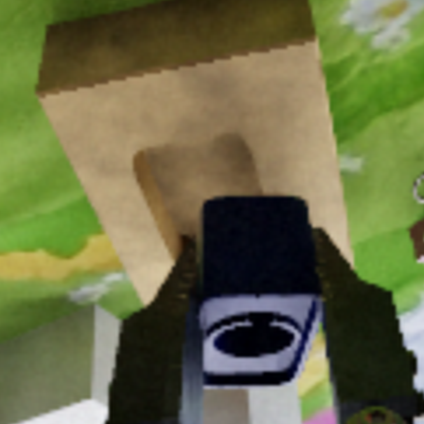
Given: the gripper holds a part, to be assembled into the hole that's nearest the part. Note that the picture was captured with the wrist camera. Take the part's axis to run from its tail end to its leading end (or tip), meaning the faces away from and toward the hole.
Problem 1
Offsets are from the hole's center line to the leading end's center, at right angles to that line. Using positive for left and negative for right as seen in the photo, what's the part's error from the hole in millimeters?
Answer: -8.0 mm
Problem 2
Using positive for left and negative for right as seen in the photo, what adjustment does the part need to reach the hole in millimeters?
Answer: +8.0 mm
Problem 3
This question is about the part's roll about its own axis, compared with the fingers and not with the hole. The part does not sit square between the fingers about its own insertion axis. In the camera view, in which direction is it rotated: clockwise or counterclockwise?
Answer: Clockwise
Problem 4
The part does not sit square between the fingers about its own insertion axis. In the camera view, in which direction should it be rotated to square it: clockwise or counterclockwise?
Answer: Counterclockwise
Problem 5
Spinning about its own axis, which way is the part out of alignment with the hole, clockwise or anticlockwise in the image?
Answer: It's out clockwise.
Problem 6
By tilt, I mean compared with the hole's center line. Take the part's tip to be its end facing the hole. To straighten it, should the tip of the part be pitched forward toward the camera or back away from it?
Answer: The tip should be pitched back away from the camera.
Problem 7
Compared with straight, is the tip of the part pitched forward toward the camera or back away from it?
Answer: The tip is pitched forward toward the camera.
